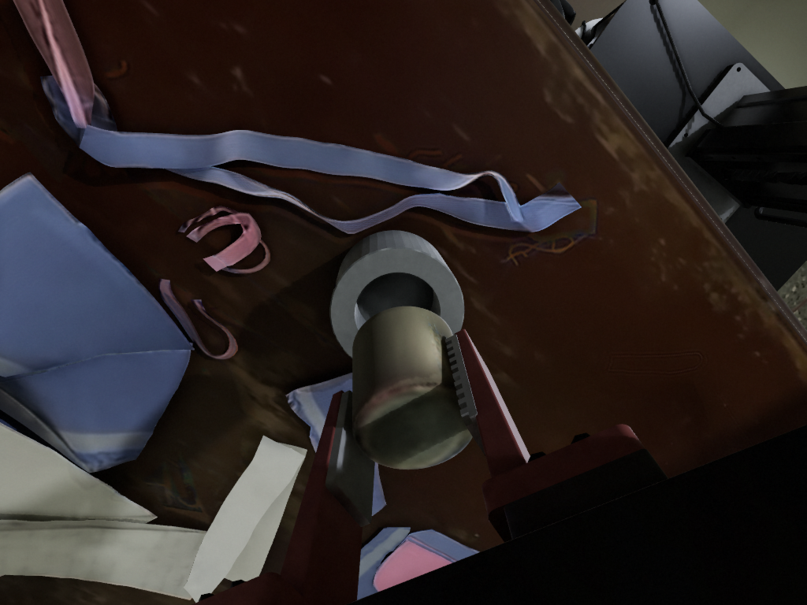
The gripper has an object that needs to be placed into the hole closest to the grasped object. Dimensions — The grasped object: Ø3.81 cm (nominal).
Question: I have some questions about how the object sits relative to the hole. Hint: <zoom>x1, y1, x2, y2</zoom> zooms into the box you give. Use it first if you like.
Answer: <zoom>260, 210, 520, 470</zoom>
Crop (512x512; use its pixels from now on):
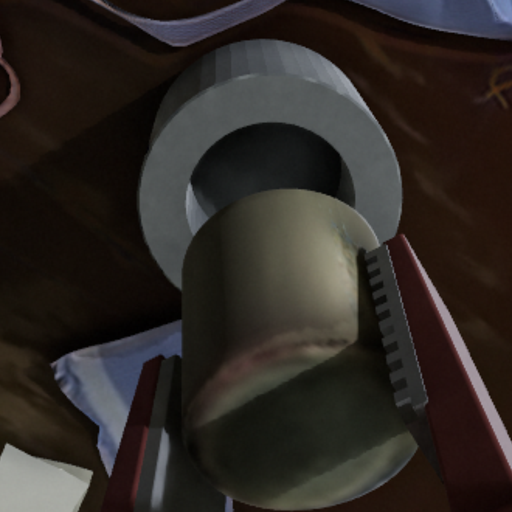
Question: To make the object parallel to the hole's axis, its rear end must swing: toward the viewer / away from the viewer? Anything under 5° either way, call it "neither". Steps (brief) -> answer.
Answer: If it were straight, the object would be seen about 25° from end-on
It's seen about 38° from end-on
Its rear end leans 38 - 25 = 13° away from the viewer, so its leading end points toward the viewer
Answer: Toward
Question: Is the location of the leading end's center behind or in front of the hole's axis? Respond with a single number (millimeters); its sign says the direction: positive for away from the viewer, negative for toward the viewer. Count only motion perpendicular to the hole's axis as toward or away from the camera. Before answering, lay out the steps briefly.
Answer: Leading end at [282, 268], hole at [271, 204]
Gap along the axis ≈ 34.2 mm
Pushed straight in, it lands at [272, 206]
Its miss has a component of 2.0 px away from the viewer
Scale that way ≈ 4.09 px/mm
Offset = 2.0 / 4.09 = 0.5 mm
Answer: 0.5
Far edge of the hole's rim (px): [283, 280]
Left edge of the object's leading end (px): [183, 284]
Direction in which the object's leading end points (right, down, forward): [-0.10, -0.53, 0.84]
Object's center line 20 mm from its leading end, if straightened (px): [289, 317]
